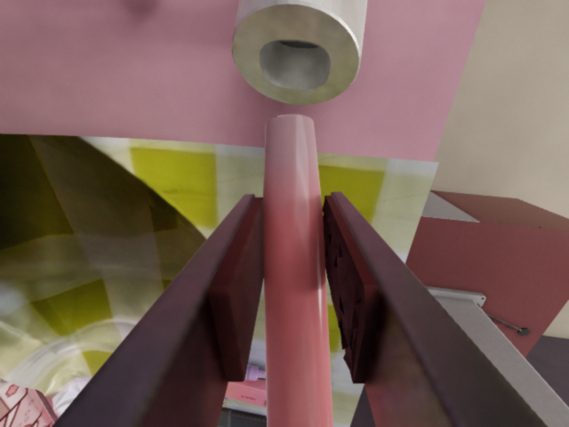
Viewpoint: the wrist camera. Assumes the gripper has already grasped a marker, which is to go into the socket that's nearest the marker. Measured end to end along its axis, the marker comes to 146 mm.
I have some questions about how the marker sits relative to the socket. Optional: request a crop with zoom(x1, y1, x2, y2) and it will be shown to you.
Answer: zoom(130, 0, 450, 320)
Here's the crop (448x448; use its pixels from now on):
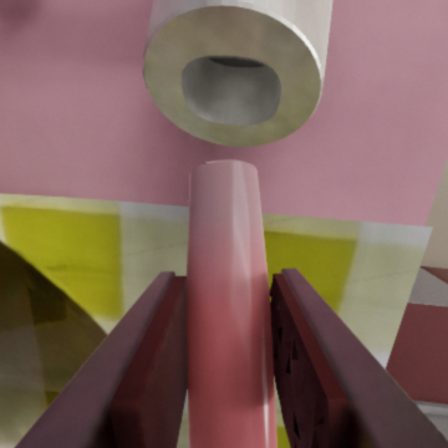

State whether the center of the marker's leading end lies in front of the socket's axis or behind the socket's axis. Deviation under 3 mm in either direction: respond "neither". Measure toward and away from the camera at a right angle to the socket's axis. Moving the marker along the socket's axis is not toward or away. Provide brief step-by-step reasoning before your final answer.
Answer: Leading end at x=223, y=171, socket at x=230, y=95
Gap along the axis ≈ 15.1 mm
Pushed straight in, it lands at x=231, y=113
Its miss has a component of 17.8 px away from the viewer
Scale that way ≈ 3.04 px/mm
Offset = 17.8 / 3.04 = 5.9 mm
Answer: Behind

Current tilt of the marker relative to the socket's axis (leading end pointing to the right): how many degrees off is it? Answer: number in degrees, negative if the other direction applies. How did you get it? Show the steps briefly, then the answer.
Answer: Leading end at x=223, y=171
50 mm back along its center line: x=230, y=383
If it were straight, that would be at x=192, y=381
The difference has a component of 38.1 px to the right
At about 4.46 px/mm, that's 38.1 / 4.46 = 8.5 mm
Its rear end leans asin(8.5 / 50) = 10° that way, so its leading end points to the left
Answer: -10

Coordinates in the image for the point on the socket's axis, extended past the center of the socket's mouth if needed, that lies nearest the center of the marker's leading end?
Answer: x=221, y=157
